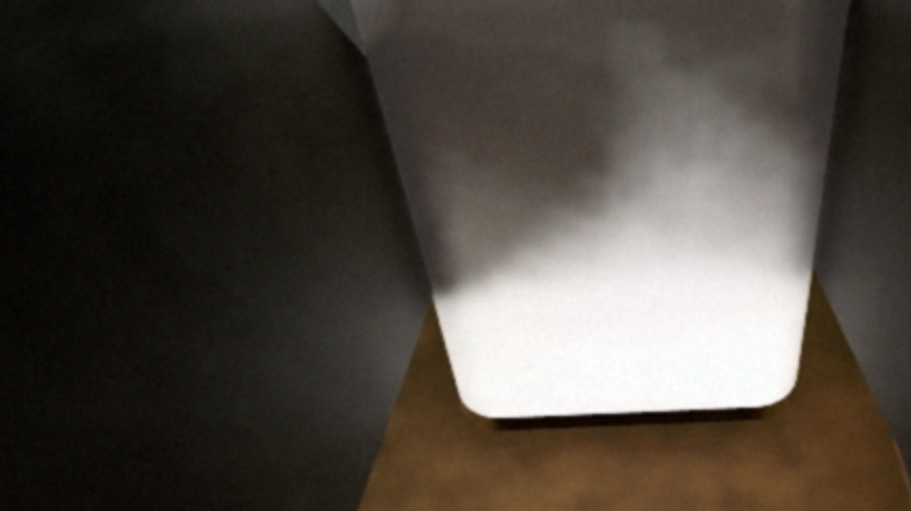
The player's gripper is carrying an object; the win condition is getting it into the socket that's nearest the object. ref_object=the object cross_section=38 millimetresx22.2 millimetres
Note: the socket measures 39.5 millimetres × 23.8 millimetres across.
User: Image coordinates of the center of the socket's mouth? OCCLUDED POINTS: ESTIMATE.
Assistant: (624, 349)
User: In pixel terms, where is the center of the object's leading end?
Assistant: (624, 340)
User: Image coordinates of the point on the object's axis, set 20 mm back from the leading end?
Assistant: (615, 201)
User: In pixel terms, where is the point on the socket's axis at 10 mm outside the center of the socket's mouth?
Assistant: (621, 289)
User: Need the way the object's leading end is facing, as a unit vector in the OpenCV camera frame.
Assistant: [0.08, 0.67, 0.74]
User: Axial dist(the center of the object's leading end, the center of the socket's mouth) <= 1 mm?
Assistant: No
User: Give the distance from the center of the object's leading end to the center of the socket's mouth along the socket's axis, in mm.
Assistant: 4.4
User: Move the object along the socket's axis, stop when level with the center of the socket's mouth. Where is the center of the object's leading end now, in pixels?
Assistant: (625, 366)
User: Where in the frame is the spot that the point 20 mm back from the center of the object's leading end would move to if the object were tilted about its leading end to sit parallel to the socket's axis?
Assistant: (618, 201)
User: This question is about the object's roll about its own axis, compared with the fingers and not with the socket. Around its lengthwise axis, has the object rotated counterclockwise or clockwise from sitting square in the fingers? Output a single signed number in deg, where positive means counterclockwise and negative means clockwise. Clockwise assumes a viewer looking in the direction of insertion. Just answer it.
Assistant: -1
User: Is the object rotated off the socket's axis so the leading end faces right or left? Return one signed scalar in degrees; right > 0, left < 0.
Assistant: +1
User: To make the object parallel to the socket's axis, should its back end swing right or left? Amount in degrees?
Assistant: 1 degree right
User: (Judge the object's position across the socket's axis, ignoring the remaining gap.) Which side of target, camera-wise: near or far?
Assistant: Near.
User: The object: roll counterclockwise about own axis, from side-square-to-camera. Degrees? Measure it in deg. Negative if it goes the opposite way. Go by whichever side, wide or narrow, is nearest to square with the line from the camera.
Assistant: -1
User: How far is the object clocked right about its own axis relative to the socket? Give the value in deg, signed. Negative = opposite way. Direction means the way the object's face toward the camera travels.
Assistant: -1
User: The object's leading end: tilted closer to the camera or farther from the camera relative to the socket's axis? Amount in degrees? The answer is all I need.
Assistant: 0 degrees
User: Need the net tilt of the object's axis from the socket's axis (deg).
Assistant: 1
